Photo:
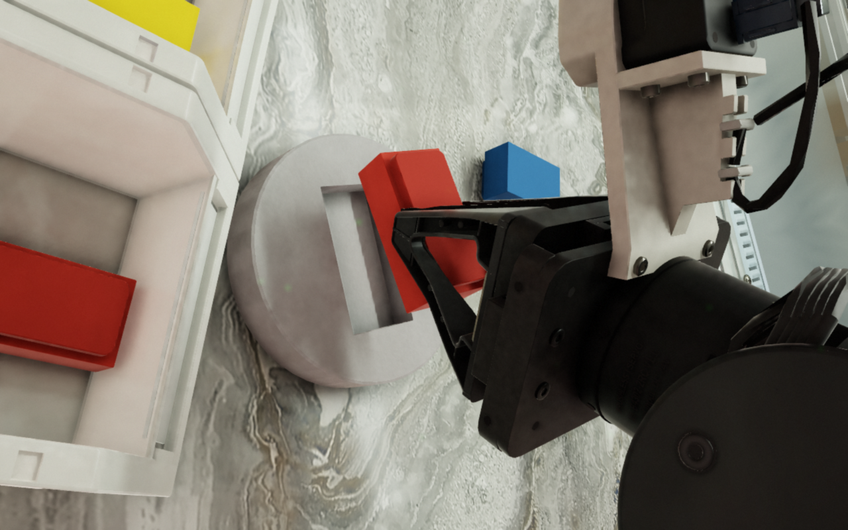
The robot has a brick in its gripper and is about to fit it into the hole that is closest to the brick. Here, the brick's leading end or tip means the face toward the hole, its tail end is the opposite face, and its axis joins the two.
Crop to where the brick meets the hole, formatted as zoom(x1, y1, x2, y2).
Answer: zoom(250, 130, 540, 420)
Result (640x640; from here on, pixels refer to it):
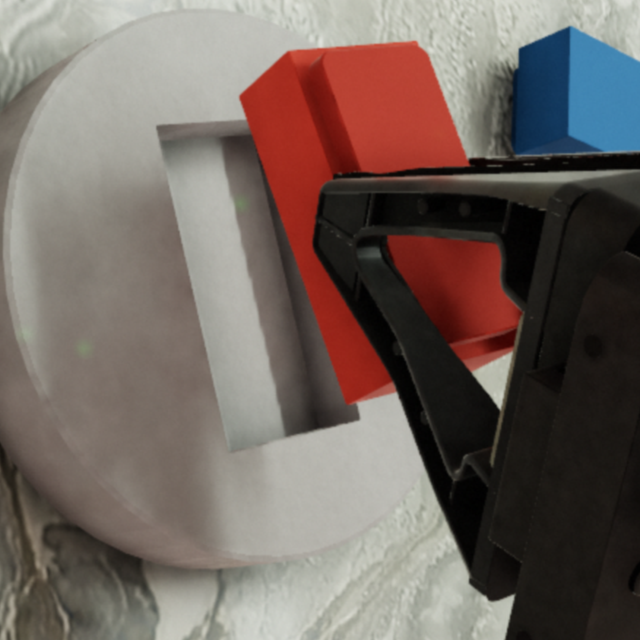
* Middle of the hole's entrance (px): [261, 277]
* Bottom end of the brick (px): [356, 236]
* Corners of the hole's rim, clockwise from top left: [155, 125], [291, 116], [360, 420], [229, 453]
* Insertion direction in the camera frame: [-0.66, 0.19, 0.73]
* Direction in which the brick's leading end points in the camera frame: [-0.55, 0.34, 0.77]

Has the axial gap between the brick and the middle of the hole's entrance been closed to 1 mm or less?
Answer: No
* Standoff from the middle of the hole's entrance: 30.6 mm
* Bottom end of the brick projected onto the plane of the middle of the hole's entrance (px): [263, 268]
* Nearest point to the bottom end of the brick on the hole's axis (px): [354, 245]

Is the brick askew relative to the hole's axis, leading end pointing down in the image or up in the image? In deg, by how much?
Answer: 9.8° down

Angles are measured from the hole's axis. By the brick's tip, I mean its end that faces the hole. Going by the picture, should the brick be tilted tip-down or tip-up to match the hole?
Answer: tip-up

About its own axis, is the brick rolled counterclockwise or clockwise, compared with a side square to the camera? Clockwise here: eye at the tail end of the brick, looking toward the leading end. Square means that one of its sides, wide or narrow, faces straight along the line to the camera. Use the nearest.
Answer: Clockwise

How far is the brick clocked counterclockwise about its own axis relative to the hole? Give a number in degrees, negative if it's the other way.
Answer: 0.7

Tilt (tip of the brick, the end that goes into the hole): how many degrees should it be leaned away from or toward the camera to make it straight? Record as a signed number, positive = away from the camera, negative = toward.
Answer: -3.6°

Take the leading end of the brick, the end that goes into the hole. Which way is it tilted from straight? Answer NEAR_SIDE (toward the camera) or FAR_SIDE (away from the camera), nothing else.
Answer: FAR_SIDE

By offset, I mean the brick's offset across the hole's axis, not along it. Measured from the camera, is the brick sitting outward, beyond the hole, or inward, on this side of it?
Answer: Outward

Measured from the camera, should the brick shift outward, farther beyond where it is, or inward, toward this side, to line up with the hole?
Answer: Inward
